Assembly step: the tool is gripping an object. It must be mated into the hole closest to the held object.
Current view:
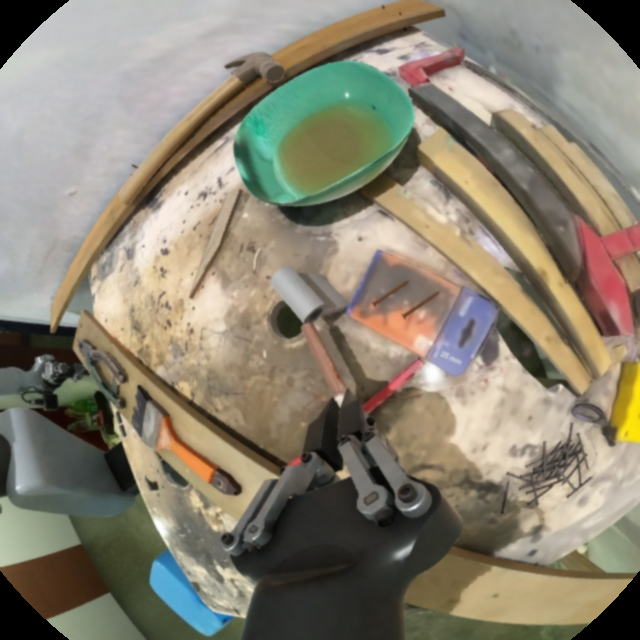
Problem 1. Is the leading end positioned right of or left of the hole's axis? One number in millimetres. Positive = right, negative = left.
-9.7
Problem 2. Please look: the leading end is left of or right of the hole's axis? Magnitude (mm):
left, 9.7 mm
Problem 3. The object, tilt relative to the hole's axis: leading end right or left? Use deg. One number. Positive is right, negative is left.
12.9
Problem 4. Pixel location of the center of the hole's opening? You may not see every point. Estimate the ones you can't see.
[315, 314]
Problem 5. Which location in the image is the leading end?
[306, 324]
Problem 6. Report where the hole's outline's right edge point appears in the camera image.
[322, 308]
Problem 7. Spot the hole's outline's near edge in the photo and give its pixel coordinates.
[313, 312]
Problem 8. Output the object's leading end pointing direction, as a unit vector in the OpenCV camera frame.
[-0.44, -0.84, 0.33]
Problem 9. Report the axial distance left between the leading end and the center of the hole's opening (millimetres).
2.0 mm
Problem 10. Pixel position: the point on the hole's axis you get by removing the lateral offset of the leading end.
[317, 316]
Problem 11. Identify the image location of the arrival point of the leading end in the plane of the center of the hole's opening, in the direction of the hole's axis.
[304, 322]
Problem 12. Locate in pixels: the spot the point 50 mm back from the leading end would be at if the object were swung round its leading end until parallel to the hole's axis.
[351, 378]
